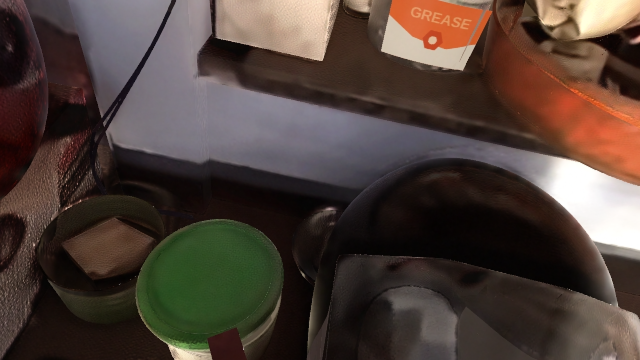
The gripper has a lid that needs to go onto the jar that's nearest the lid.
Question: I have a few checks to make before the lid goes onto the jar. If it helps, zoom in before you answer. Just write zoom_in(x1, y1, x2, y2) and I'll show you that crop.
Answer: zoom_in(40, 80, 320, 360)
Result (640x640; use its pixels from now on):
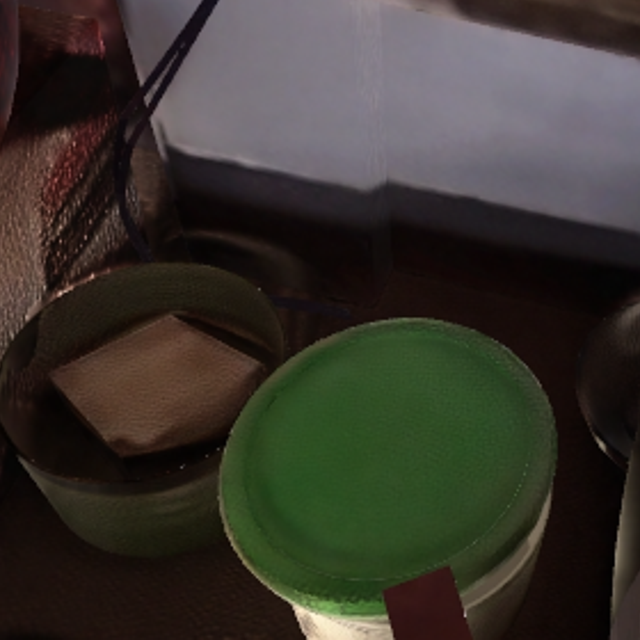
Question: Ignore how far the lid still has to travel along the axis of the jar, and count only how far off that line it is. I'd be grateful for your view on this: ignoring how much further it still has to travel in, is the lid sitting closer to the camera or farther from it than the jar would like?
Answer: closer
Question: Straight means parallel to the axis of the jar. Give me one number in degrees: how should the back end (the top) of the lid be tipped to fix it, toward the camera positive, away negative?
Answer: +2°
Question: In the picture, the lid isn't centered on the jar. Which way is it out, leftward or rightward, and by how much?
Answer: Leftward, 5.9 mm
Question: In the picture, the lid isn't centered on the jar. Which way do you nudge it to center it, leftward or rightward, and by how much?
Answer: Rightward, 5.9 mm
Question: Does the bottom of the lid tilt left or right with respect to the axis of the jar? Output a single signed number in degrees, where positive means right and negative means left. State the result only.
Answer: 6
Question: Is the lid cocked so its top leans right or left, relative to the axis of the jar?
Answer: Left
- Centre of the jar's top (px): x=412, y=484
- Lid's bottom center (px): x=395, y=461
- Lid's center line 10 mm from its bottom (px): x=392, y=448
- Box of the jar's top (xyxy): [263, 368, 552, 626]
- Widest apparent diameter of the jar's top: 291 px
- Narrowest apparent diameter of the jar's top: 253 px
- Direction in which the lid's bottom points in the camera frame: [-0.05, 0.69, 0.72]
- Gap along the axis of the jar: 2.70 cm
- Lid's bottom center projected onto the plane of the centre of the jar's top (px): x=397, y=496
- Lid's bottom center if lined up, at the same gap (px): x=411, y=449
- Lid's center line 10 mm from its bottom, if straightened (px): x=395, y=448
